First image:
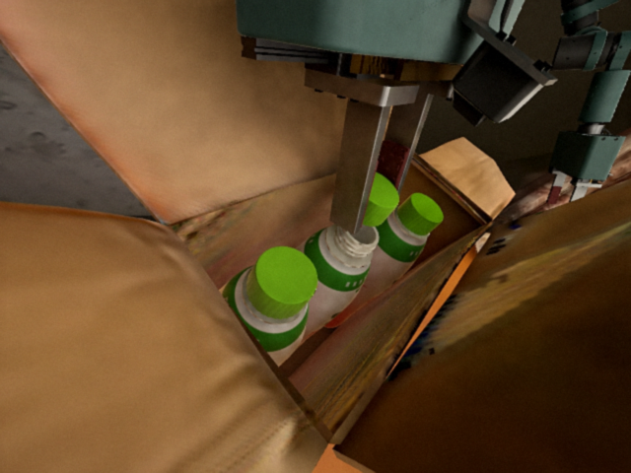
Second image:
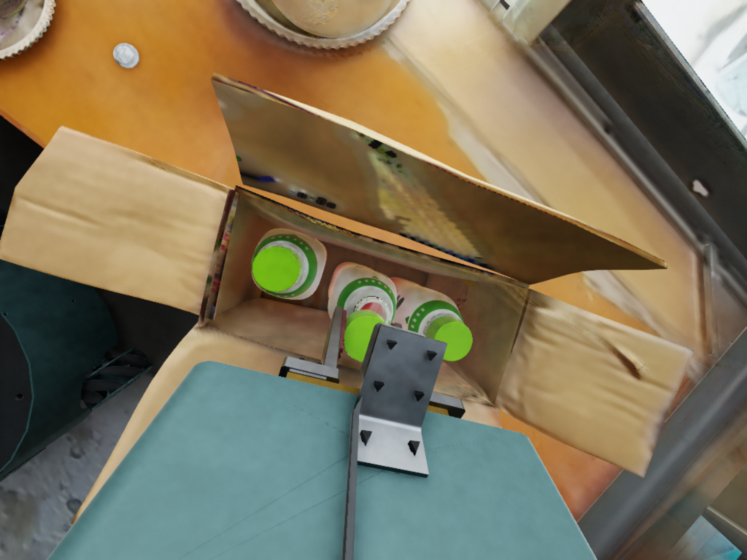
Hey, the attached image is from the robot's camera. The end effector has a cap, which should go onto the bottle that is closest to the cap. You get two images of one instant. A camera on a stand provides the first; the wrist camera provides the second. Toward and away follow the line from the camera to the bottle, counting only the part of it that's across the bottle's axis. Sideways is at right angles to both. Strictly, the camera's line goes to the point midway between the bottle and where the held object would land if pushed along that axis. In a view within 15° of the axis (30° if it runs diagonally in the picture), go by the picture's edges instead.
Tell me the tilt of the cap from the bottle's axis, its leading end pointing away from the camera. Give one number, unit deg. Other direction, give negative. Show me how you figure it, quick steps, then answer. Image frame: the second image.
If it were straight, the cap would be seen about 17° from end-on
It's seen about 16° from end-on
Its rear end leans 17 - 16 = 1° toward the camera, so its leading end points away from the camera
=> 1

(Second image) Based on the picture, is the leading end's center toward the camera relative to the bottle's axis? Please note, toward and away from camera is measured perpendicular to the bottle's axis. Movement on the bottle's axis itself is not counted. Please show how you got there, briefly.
The second image: leading end at [364, 332], bottle at [372, 316]
The first image: leading end at [362, 206], bottle at [361, 230]
Let g be the gap along the axis, d the offset away from the second image's camera, and s the offset to the right in the second image
s ≈ -10.2 mm
In the second image it looks 5.8 mm out along the axis: 0.26 g + 0.96 d + 0.09 s = 5.8
In the first image it looks 11.5 mm out along the axis: 0.78 g - 0.35 d - 0.52 s = 11.5
Solving: g = 9.9 mm, d = 4.3 mm
=> no

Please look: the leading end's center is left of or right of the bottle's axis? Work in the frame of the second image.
left
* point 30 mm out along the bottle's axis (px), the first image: [390, 197]
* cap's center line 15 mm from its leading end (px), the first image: [375, 188]
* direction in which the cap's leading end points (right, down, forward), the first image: [-0.39, 0.58, 0.72]
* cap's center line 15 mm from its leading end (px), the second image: [366, 338]
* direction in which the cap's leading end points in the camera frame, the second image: [-0.14, -0.10, 0.99]
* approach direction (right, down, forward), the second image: [-0.14, -0.10, 0.99]
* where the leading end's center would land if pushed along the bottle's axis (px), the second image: [362, 328]
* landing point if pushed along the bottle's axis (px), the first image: [354, 216]

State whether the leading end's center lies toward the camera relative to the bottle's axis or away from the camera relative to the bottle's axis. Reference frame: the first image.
away

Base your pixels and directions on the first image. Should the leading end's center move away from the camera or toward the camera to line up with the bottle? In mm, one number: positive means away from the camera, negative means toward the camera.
-6.3
